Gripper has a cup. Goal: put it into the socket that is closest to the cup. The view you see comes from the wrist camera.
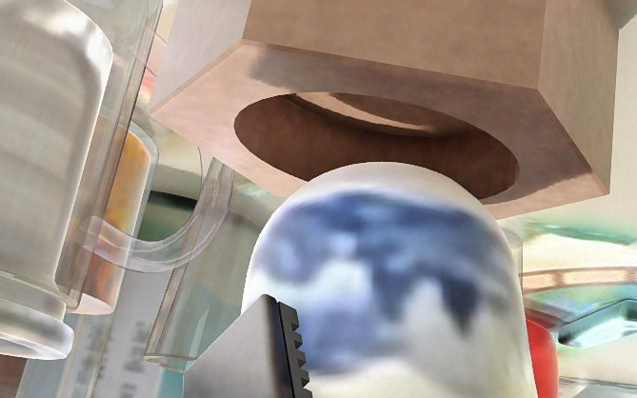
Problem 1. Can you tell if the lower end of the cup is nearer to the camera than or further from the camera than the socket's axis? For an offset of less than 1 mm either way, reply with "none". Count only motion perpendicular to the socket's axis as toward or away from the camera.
further

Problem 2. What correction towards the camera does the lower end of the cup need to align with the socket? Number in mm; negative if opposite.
+14

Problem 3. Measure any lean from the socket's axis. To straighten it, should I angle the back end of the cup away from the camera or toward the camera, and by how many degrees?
Away from the camera, 17 degrees

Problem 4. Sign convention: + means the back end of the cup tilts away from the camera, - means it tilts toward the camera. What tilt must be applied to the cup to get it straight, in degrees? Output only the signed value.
+17

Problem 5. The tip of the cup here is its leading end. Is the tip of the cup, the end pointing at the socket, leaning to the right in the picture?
No

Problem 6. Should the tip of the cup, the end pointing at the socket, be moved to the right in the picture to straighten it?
Yes

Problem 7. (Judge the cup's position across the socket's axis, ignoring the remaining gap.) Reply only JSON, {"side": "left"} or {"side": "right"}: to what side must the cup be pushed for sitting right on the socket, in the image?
{"side": "left"}

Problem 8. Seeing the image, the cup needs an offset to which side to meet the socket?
The left
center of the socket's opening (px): (374,155)
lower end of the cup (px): (381,211)
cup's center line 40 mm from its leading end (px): (382,382)
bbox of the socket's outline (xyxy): [233, 92, 519, 203]
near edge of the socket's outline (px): (383,97)
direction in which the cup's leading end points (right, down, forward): [0.02, -0.76, 0.65]
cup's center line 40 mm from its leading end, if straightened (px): (351,393)
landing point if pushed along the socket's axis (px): (387,178)
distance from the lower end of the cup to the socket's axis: 14 mm
